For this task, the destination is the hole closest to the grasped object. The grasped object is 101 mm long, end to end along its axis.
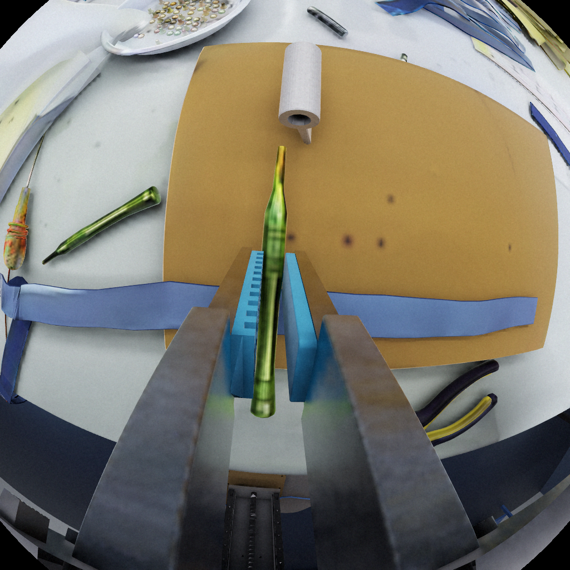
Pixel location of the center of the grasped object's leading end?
[282, 147]
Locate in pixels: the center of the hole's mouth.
[299, 120]
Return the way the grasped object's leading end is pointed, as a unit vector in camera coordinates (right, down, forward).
[0.08, -0.99, -0.11]
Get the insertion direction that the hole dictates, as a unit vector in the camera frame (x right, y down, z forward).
[0.07, -0.99, -0.12]
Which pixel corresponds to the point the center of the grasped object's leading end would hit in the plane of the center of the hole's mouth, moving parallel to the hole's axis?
[284, 118]
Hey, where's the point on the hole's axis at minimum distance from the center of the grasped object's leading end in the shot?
[297, 149]
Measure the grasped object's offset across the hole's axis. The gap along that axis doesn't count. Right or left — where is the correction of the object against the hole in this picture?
Right
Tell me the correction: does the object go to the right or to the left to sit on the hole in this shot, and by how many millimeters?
To the right, 6 millimeters
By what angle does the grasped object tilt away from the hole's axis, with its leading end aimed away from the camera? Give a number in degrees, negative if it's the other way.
0.9
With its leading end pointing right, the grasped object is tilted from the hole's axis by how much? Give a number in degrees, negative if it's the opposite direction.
0.7
